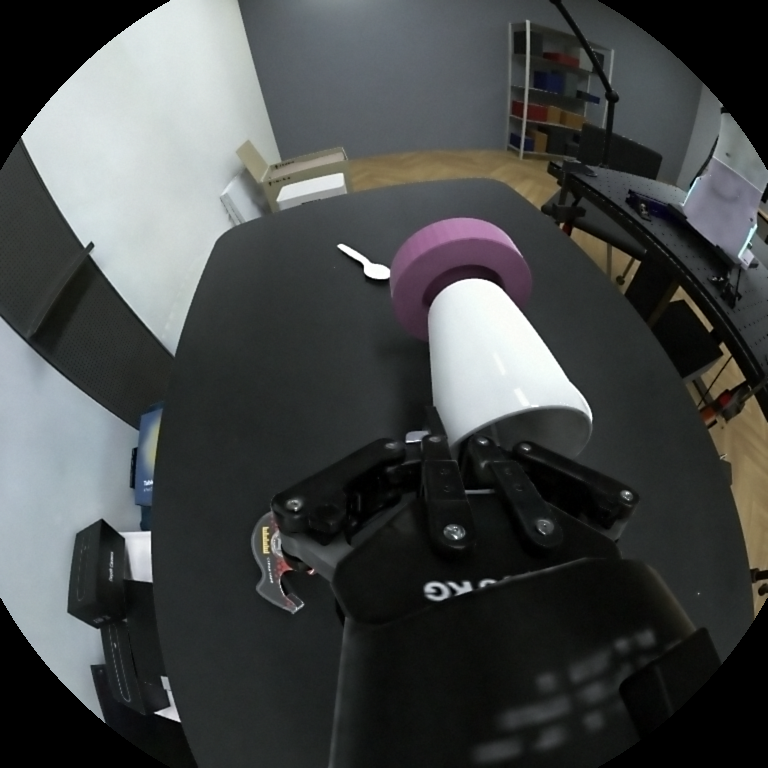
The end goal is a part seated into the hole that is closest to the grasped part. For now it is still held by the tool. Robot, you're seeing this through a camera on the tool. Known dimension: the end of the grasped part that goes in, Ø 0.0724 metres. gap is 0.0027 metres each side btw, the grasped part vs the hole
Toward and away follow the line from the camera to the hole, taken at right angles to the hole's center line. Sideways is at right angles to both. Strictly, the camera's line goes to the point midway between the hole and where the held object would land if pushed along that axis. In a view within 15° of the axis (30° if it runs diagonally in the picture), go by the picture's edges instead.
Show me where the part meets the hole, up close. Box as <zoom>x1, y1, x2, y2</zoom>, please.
<zoom>280, 120, 680, 520</zoom>
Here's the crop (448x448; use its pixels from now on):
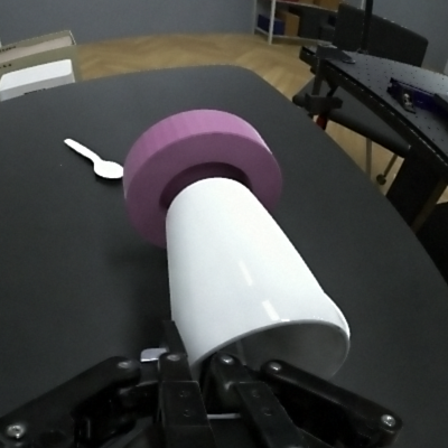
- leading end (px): (212, 219)
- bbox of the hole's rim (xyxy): [158, 162, 252, 233]
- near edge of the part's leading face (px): (198, 180)
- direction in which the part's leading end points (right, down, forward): [-0.01, -0.72, 0.69]
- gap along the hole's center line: 29.4 mm
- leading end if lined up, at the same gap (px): (216, 228)
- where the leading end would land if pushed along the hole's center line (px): (203, 192)
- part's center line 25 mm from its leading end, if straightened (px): (221, 246)
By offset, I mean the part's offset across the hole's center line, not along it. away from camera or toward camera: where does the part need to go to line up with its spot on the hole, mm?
away from camera, 10.3 mm
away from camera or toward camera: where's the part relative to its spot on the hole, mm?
toward camera, 10.3 mm
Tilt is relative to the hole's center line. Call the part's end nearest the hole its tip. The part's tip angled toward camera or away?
away
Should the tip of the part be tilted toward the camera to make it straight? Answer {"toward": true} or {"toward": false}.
{"toward": true}
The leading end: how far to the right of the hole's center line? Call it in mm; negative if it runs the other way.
-0.5
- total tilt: 12°
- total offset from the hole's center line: 10.3 mm
